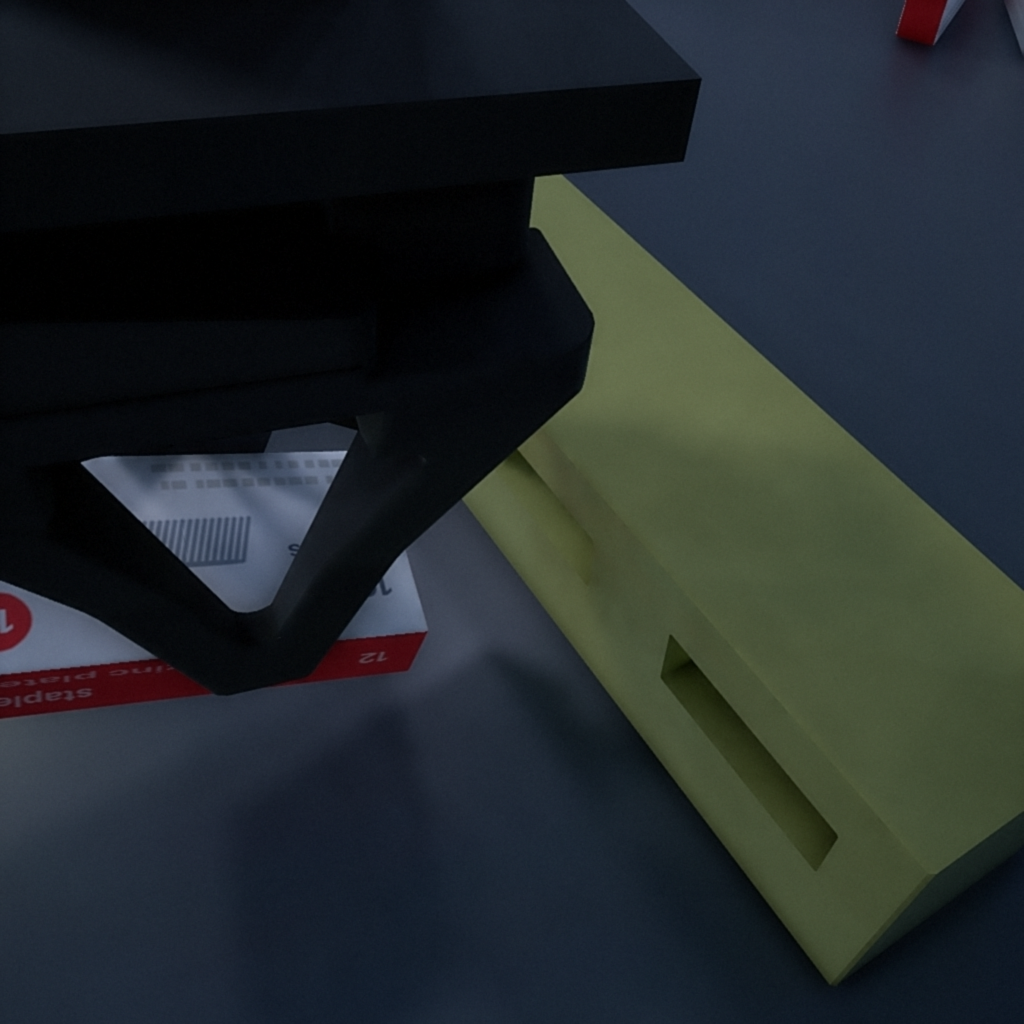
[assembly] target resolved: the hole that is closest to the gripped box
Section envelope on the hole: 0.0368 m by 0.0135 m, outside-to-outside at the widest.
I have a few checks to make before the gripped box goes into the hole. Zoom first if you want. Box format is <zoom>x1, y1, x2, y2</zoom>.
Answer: <zoom>100, 200, 650, 750</zoom>
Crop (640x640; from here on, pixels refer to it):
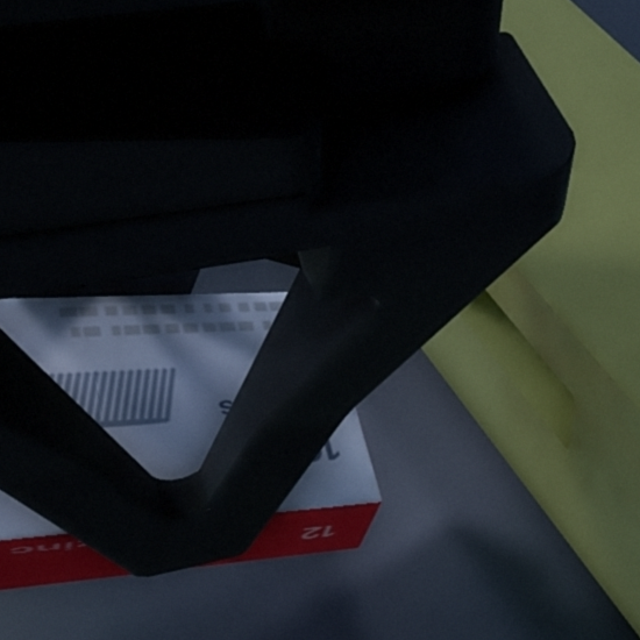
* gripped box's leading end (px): (341, 416)
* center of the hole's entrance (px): (502, 340)
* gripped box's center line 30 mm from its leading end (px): (125, 431)
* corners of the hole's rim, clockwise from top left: (439, 233), (574, 396), (568, 452), (441, 292)
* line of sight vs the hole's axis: 70 degrees
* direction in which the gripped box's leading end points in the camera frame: [0.91, -0.05, 0.42]
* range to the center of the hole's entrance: 18.3 cm
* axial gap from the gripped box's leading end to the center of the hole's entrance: 27.2 mm
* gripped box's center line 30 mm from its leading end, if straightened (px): (143, 510)
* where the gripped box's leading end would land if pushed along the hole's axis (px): (502, 339)

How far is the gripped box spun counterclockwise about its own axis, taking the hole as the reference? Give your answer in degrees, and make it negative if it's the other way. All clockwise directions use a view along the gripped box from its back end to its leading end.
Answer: -7

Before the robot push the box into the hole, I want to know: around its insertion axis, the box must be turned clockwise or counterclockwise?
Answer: Counterclockwise

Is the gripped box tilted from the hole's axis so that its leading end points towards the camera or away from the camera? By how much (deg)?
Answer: away, 8 degrees

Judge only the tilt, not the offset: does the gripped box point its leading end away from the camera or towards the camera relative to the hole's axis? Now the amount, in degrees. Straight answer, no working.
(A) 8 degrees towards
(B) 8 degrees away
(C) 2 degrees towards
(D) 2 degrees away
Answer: B

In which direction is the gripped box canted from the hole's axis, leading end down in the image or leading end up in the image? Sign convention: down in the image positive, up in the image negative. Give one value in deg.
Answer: 21

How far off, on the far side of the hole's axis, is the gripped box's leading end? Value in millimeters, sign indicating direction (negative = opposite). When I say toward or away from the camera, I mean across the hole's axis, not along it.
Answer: -0.2

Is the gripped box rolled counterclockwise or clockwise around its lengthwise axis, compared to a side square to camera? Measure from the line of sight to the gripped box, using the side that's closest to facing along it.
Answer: counterclockwise
